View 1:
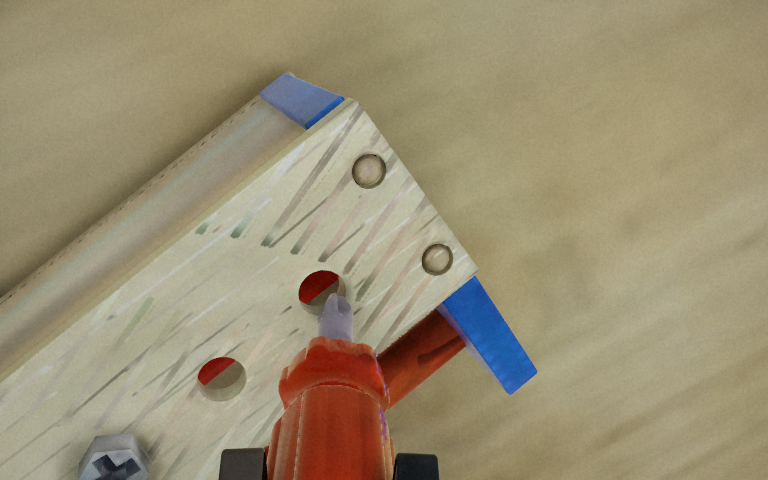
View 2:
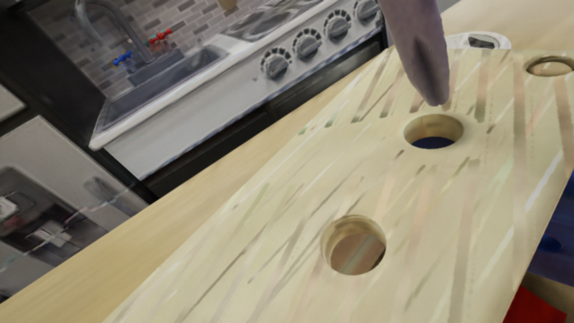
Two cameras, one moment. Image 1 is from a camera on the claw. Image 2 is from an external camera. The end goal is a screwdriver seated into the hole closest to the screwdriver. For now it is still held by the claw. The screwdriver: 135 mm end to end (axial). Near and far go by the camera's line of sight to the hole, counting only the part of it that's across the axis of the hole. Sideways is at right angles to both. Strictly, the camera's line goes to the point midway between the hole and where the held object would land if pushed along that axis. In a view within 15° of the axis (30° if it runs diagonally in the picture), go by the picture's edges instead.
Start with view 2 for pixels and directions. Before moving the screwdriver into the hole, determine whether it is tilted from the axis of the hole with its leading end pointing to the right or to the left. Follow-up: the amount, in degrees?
right, 11 degrees

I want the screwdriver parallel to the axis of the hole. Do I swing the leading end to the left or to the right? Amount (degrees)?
left, 11 degrees

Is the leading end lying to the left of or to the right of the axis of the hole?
right

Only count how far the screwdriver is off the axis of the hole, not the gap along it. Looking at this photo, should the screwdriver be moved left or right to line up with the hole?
It should be moved left.

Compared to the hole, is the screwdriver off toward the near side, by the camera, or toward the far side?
Toward the far side, 1.5 mm.

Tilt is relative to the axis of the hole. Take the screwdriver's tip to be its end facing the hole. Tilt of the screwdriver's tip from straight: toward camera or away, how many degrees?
Away, 7°

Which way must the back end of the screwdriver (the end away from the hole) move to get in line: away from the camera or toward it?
Away from the camera
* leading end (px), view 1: (335, 300)
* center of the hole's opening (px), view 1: (322, 293)
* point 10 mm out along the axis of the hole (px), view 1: (329, 303)
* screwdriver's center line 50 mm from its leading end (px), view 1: (335, 373)
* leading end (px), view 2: (438, 101)
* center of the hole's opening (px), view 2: (431, 130)
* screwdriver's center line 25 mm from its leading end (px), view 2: (411, 15)
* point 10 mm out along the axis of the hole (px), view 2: (431, 101)
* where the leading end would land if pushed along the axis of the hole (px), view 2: (438, 126)
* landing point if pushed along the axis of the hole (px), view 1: (329, 291)

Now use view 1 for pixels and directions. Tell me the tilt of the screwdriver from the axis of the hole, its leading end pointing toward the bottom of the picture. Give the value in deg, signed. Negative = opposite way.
-1
